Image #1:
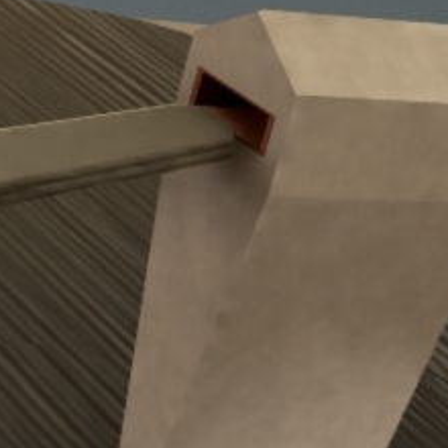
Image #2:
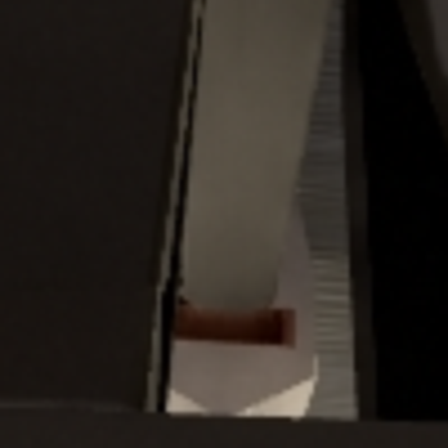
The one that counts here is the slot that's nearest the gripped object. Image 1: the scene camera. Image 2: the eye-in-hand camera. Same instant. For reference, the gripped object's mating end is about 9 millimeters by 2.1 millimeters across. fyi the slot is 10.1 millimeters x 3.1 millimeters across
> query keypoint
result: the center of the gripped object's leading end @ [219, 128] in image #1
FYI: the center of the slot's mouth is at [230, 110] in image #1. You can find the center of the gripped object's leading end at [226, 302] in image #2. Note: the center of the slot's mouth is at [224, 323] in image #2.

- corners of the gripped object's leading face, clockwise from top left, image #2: [180, 291], [273, 295], [273, 313], [180, 309]
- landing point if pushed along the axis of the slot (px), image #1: [225, 129]
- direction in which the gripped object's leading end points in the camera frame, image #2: [-0.09, 0.63, 0.77]
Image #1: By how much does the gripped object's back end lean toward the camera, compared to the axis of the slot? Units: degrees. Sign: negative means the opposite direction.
0
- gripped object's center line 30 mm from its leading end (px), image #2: [252, 62]
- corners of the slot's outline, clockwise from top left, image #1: [203, 71], [269, 115], [259, 151], [193, 105]
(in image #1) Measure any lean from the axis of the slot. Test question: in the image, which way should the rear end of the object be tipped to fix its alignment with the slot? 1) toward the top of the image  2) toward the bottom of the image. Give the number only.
1
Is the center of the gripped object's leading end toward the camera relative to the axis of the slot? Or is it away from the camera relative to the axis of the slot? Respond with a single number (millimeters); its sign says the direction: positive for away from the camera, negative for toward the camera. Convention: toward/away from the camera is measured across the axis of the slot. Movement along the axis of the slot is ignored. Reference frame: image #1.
+0.6
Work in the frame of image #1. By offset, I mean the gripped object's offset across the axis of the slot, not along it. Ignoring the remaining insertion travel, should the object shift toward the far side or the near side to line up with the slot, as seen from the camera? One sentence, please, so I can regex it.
It should shift toward the near side.
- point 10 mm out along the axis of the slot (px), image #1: [132, 105]
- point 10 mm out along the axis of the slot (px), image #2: [239, 268]
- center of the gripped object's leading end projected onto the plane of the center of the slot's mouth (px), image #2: [226, 305]
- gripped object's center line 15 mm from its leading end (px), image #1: [69, 154]
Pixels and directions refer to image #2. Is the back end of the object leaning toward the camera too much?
No
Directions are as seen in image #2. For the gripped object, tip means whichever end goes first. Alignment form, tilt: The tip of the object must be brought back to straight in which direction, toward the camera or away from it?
The tip must be brought back 8° away from the camera.
